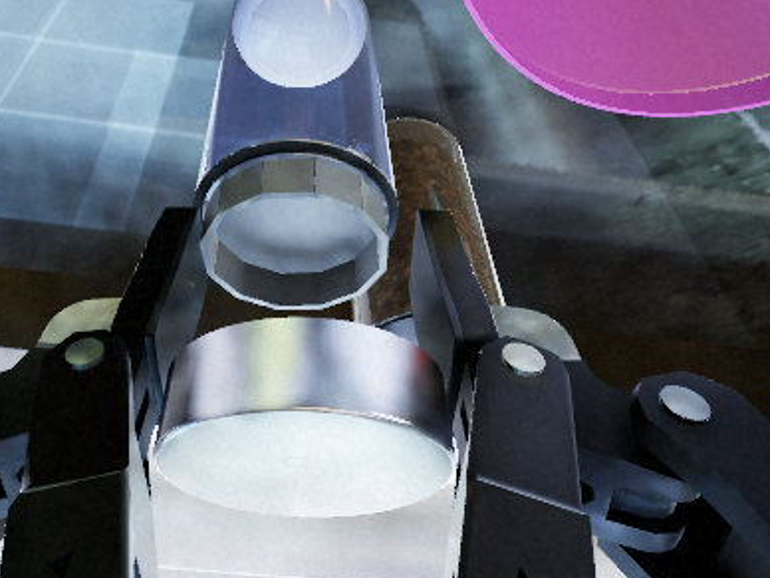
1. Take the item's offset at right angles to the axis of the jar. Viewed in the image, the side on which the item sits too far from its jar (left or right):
Right
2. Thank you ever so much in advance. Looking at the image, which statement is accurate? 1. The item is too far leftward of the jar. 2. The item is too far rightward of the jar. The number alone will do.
2
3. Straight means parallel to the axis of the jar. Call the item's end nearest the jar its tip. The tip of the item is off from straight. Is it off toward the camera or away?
toward
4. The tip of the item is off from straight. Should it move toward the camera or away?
away
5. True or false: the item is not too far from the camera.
True
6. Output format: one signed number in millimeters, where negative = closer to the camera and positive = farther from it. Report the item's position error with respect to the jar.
-3
